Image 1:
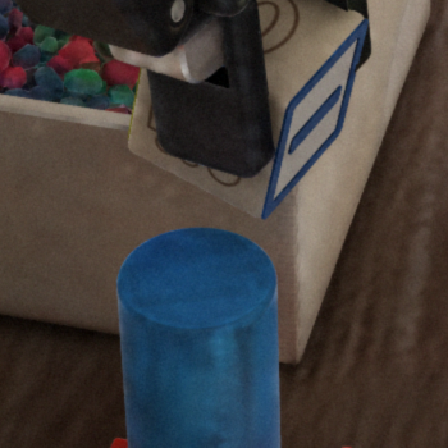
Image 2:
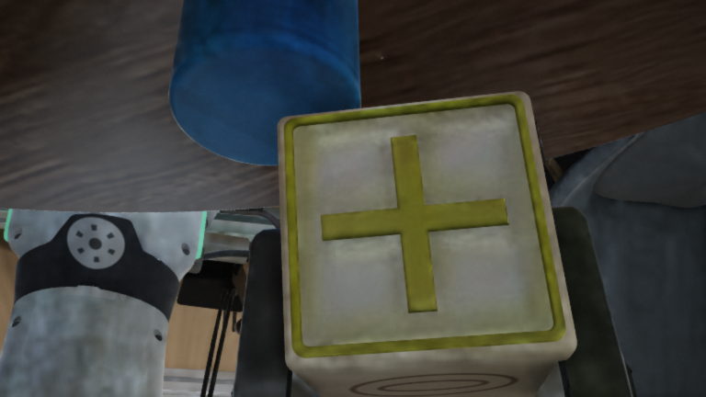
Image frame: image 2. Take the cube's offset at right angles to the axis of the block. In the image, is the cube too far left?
No
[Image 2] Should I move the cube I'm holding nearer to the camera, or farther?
I should move it farther.
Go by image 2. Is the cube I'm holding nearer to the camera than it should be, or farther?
It's nearer than it should be.
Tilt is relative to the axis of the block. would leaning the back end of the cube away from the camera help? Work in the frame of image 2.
no
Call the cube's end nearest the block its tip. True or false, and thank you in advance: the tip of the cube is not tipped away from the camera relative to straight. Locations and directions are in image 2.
True
